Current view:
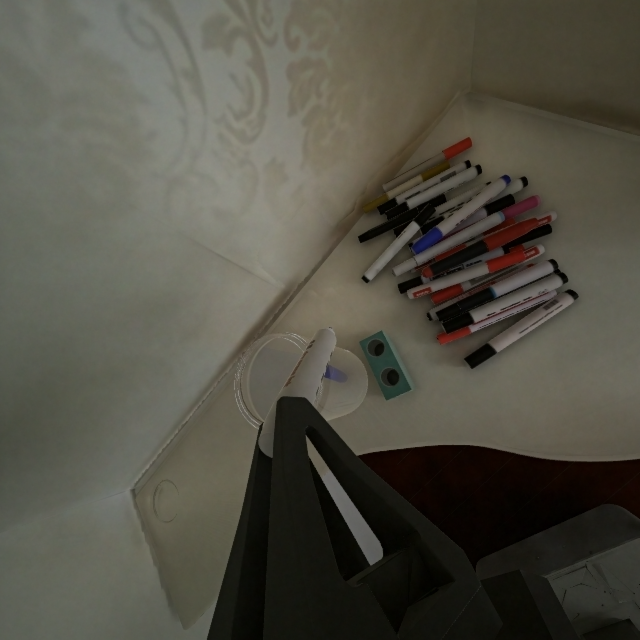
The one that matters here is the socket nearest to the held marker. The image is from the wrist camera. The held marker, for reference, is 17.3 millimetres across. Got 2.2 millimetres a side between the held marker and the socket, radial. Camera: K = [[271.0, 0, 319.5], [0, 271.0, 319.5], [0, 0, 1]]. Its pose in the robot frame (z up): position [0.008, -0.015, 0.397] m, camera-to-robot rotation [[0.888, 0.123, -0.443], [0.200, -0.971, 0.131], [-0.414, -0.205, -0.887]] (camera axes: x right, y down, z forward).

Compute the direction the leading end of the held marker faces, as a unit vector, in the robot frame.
[-0.26, 0.48, -0.84]
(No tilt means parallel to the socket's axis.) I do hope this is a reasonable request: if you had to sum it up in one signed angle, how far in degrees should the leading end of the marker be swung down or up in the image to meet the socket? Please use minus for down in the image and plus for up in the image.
-32°
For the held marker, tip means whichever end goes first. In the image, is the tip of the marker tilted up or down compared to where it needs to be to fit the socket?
up
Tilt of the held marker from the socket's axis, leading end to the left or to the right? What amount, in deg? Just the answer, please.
left, 9°
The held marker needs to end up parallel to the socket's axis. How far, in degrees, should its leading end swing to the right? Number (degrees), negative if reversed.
9
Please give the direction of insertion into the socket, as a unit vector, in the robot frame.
[0.00, 0.00, -1.00]
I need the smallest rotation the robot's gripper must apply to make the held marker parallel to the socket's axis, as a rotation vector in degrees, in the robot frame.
[-29, -16, 0]
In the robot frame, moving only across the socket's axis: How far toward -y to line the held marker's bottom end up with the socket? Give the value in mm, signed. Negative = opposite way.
-0.9
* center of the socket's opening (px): (375, 347)
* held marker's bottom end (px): (330, 328)
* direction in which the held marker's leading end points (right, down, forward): [0.21, -0.33, 0.92]
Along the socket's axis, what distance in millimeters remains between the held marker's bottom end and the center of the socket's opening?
Hard to tell when looking along the axis: about 115 to 151 mm. A look from the side would help.
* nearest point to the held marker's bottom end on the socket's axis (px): (335, 327)
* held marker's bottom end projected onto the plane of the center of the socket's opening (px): (372, 348)
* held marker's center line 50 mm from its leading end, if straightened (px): (301, 314)
